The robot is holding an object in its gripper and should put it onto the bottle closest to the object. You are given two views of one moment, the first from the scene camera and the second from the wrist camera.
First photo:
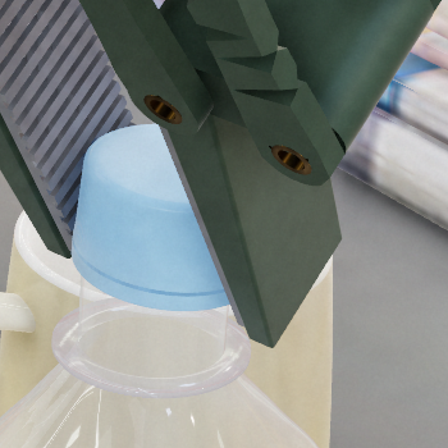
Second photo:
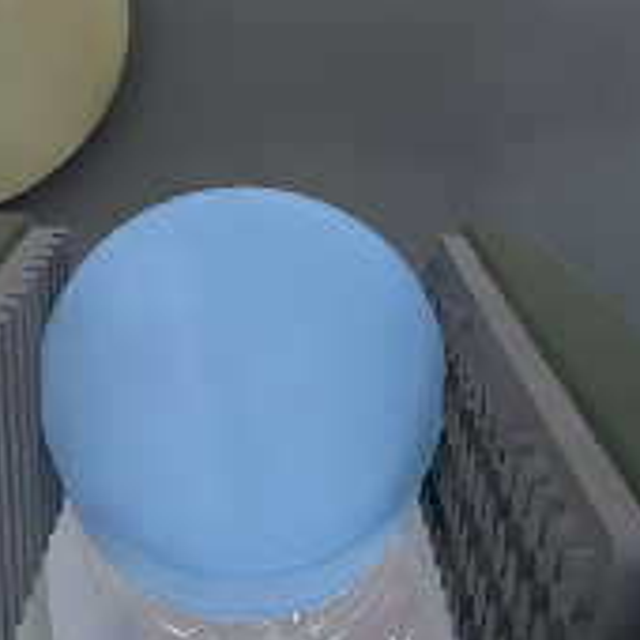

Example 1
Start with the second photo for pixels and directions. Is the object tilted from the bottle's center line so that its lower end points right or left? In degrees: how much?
left, 4°

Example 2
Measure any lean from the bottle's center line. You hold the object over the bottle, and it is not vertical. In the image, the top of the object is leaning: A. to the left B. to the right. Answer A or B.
B

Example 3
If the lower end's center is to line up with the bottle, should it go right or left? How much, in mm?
left, 1.0 mm

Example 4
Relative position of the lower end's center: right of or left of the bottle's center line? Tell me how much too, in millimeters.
right, 1.0 mm

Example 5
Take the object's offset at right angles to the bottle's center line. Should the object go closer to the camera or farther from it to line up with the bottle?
Closer

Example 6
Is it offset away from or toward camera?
Away

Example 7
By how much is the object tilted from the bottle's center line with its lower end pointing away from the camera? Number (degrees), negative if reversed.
1

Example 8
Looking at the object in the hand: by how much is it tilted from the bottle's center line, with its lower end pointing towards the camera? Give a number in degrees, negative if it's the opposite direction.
-1

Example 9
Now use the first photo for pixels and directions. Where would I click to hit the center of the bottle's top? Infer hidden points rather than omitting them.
(151, 340)

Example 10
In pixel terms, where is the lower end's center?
(165, 263)

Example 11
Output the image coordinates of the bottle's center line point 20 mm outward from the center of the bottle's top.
(158, 234)

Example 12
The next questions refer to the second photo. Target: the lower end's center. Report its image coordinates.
(242, 446)

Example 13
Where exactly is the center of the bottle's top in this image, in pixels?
(247, 506)

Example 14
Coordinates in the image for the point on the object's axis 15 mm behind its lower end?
(241, 390)

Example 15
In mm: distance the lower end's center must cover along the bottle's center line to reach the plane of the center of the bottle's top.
13.9 mm

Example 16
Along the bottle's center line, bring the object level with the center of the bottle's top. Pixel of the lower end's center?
(252, 488)

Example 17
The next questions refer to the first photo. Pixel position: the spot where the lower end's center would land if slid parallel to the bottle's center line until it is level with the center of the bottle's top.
(160, 337)
